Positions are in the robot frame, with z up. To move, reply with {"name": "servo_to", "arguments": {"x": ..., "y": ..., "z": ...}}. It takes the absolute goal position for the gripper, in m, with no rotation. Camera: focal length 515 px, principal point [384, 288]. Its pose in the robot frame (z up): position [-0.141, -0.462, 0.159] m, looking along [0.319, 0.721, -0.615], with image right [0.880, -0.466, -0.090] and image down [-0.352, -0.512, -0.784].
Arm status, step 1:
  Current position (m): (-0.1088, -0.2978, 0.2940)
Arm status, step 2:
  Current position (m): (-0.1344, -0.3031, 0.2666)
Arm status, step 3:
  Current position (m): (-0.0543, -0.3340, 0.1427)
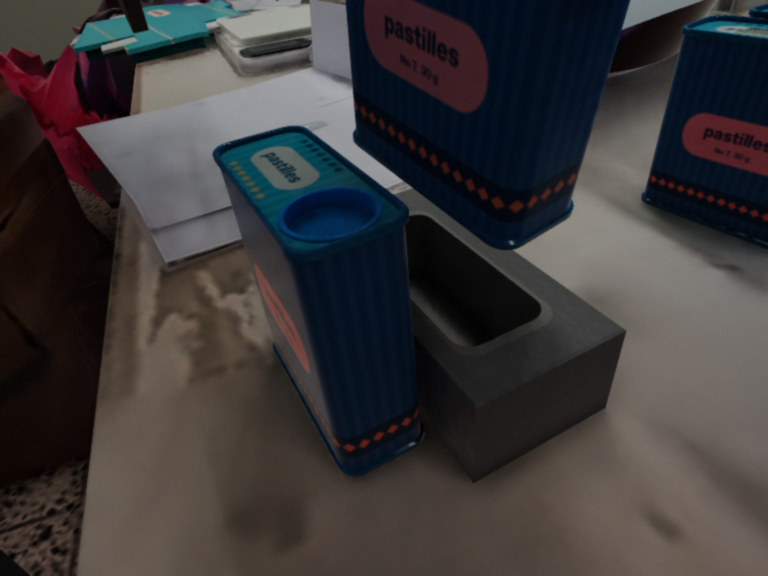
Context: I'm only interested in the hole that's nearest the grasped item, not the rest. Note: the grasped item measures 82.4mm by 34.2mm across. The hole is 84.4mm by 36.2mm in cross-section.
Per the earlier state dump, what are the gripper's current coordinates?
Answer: (-0.0543, -0.3340, 0.1427)
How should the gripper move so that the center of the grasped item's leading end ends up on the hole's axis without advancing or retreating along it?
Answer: {"name": "servo_to", "arguments": {"x": -0.0606, "y": -0.3332, "z": 0.1427}}
